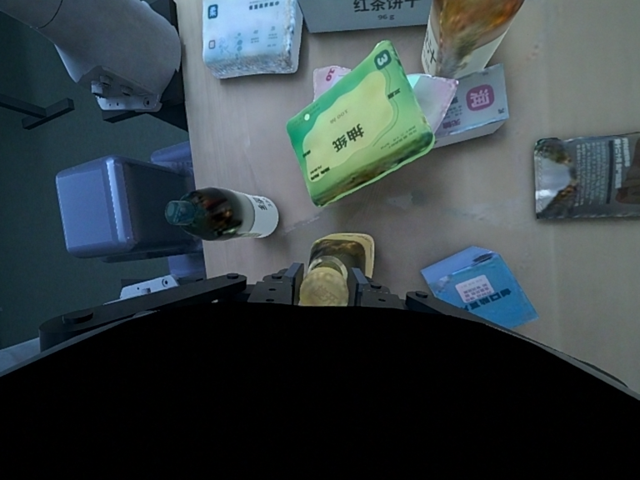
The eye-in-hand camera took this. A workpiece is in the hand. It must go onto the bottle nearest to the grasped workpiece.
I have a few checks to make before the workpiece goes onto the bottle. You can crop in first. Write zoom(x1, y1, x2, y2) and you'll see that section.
zoom(290, 230, 400, 340)
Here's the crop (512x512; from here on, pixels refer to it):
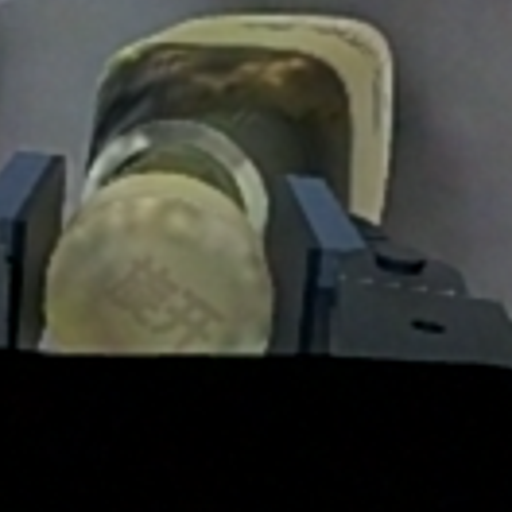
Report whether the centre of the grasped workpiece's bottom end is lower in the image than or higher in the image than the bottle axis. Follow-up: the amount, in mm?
2.9 mm higher
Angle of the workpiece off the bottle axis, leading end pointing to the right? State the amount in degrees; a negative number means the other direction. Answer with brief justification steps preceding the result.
Leading end at x=158, y=271
10 mm back along its center line: x=155, y=297
If it were straight, that would be at x=137, y=292
The difference has a component of 17.3 px to the right
At about 7.3 px/mm, that's 17.3 / 7.3 = 2.4 mm
Its back end leans asin(2.4 / 10) = 14° that way, so its leading end points to the left
Answer: -14
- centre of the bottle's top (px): x=154, y=231
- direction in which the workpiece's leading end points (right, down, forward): [0.06, -0.12, 0.99]
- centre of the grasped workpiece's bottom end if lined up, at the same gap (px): x=92, y=285
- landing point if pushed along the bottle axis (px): x=210, y=219
